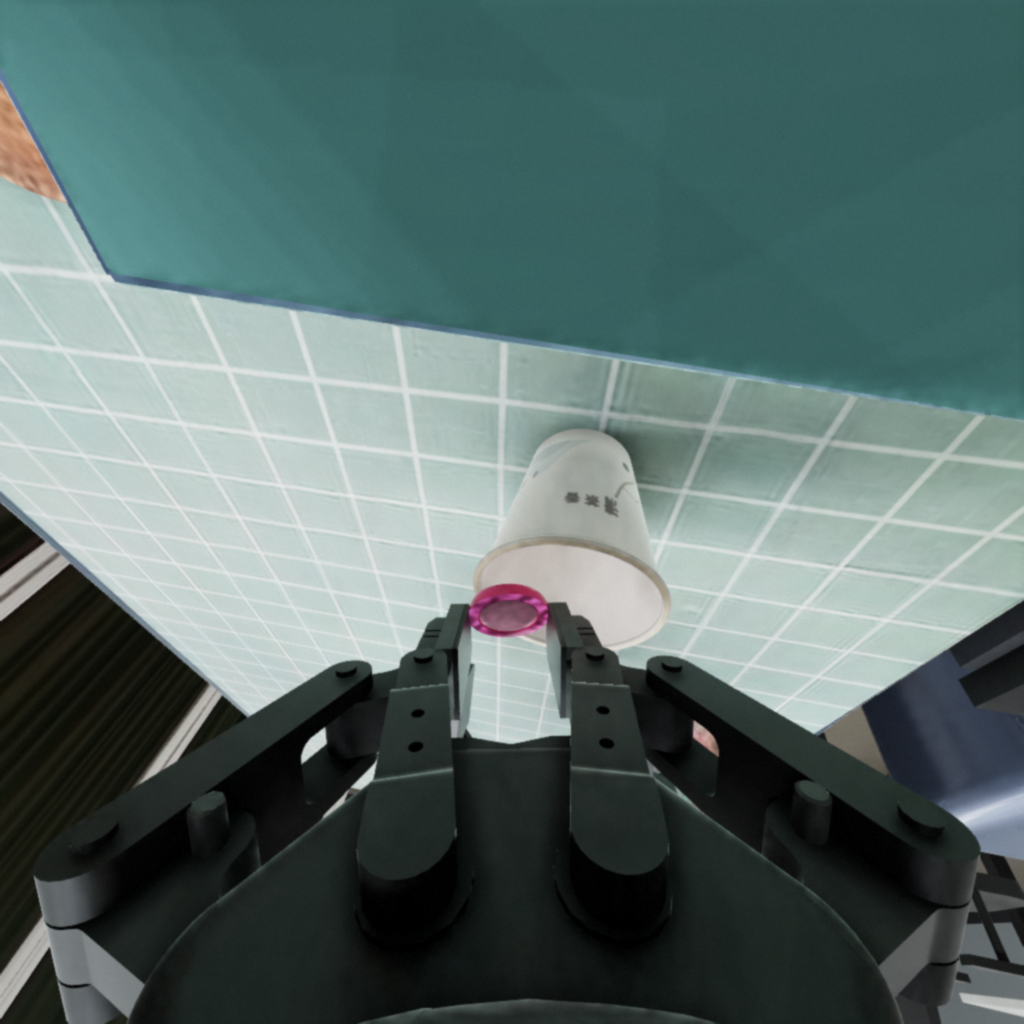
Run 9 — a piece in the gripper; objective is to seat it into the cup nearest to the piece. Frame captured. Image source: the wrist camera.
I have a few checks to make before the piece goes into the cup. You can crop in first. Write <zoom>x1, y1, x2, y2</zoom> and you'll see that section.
<zoom>250, 250, 790, 790</zoom>
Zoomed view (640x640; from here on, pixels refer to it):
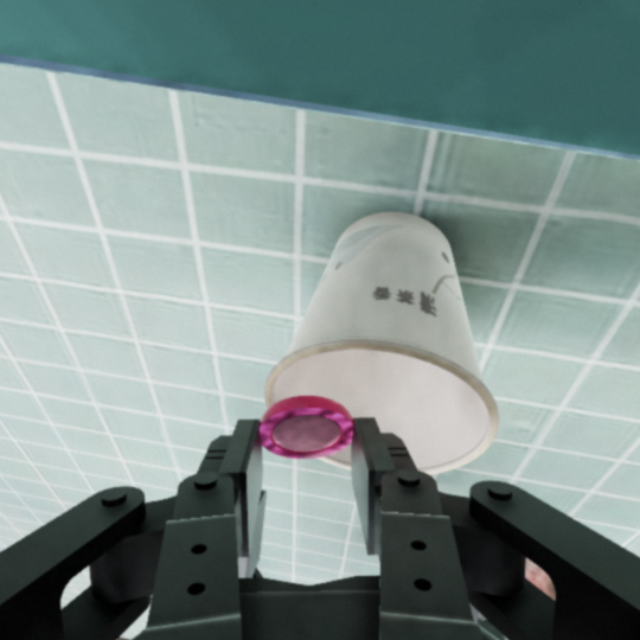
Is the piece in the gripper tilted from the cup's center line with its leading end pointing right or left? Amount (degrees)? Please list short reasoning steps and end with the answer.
Leading end at [306, 418]
10 mm back along its center line: [306, 447]
If it were straight, that would be at [300, 446]
The difference has a component of 6.6 px right
At about 3.35 px/mm, that's 6.6 / 3.35 = 2.0 mm
Its back end leans asin(2.0 / 10) = 12° that way, so its leading end points left
So: left, 12°
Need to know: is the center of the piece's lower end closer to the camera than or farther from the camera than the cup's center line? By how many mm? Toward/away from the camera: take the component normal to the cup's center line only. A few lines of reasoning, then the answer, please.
Leading end at [306, 418], cup at [376, 419]
Gap along the axis ≈ 5.5 mm
Pushed straight in, it lands at [309, 404]
Its miss has a component of 3.4 px closer to the camera
Scale that way ≈ 1.8 px/mm
Offset = 3.4 / 1.8 = 1.9 mm
So: closer, 1.9 mm
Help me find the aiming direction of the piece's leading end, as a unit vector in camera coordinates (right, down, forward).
[-0.02, -0.70, 0.71]
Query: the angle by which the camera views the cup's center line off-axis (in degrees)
56°
